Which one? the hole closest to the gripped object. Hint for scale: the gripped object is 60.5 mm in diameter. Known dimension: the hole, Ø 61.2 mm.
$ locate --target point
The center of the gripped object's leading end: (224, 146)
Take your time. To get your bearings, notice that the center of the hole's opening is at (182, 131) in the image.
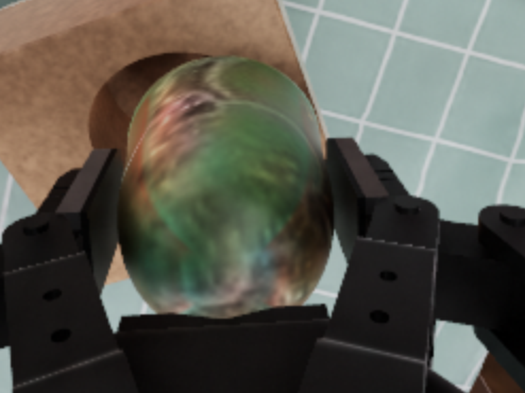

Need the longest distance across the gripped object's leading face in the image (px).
191 px

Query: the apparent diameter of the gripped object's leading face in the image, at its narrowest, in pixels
175 px

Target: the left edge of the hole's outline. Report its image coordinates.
(88, 131)

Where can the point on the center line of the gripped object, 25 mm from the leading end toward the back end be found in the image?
(225, 185)

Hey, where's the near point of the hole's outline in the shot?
(182, 52)

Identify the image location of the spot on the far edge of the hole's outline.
(183, 199)

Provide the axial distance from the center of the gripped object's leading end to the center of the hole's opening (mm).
9.0 mm

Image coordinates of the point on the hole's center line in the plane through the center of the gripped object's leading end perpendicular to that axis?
(181, 149)

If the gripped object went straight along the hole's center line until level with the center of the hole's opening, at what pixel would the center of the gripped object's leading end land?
(224, 128)

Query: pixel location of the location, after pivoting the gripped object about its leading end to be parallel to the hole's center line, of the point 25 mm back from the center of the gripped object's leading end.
(226, 204)

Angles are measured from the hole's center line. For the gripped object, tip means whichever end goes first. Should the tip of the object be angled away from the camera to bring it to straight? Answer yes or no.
no
